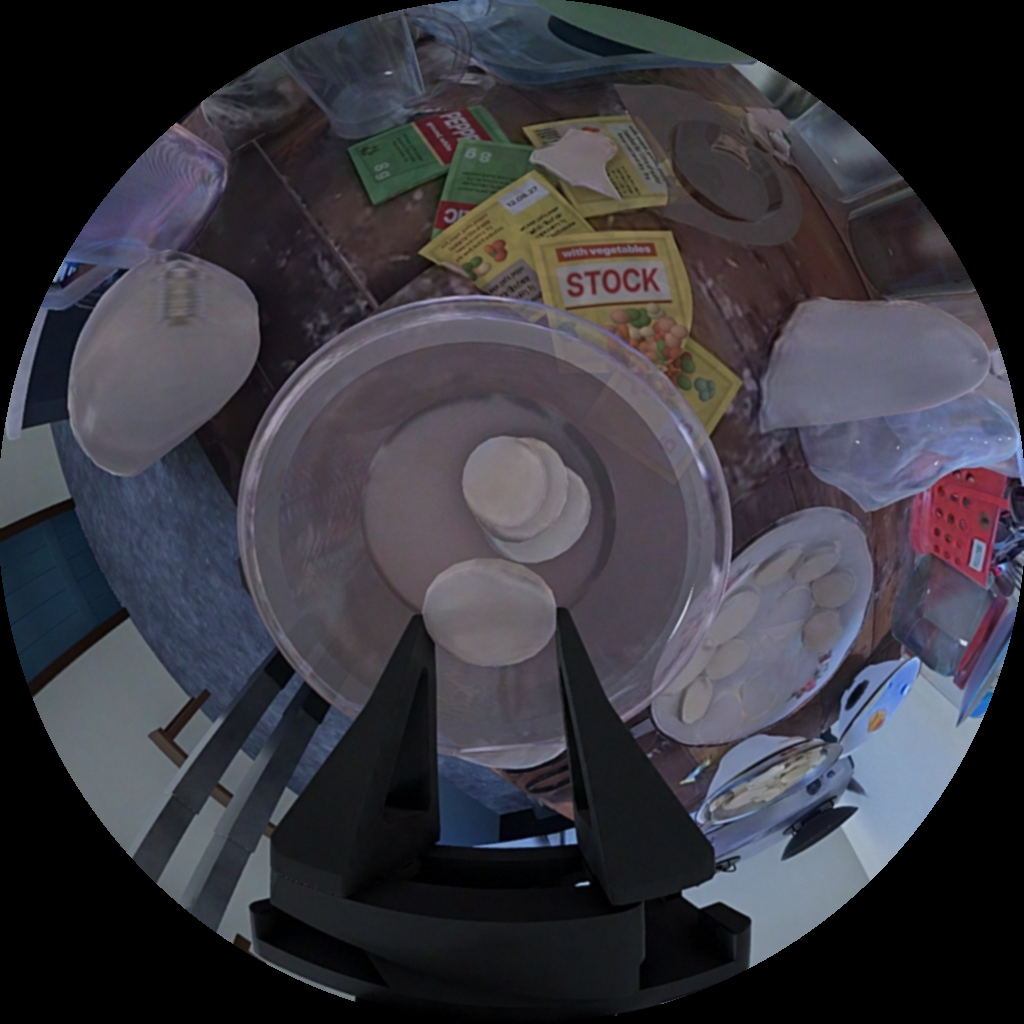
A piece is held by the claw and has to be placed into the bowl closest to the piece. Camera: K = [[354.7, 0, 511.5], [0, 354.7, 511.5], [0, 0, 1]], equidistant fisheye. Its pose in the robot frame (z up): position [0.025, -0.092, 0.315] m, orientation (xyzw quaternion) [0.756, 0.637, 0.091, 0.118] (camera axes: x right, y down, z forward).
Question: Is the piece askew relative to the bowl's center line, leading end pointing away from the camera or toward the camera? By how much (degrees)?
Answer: 9.1 degrees toward
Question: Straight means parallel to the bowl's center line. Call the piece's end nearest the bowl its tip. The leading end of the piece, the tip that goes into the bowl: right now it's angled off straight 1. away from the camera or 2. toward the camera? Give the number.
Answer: 2
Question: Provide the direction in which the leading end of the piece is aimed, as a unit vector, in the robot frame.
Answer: [-0.16, 0.01, -0.99]
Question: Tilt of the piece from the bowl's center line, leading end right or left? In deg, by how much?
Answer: 2.6 degrees left
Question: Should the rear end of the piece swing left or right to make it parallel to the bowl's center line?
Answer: left
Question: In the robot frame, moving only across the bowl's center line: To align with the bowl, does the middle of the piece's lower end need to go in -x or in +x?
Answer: -x
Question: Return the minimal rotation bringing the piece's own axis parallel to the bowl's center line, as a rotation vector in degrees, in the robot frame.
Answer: [-1, -9, 0]
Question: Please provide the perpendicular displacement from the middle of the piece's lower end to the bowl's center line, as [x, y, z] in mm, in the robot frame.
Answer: [-2.3, -7.2, 0.0]
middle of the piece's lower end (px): [490, 612]
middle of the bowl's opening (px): [467, 599]
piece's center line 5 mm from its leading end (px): [489, 624]
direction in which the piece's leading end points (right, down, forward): [0.00, -0.45, 0.90]
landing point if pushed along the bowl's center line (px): [491, 603]
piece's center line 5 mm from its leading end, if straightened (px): [489, 621]
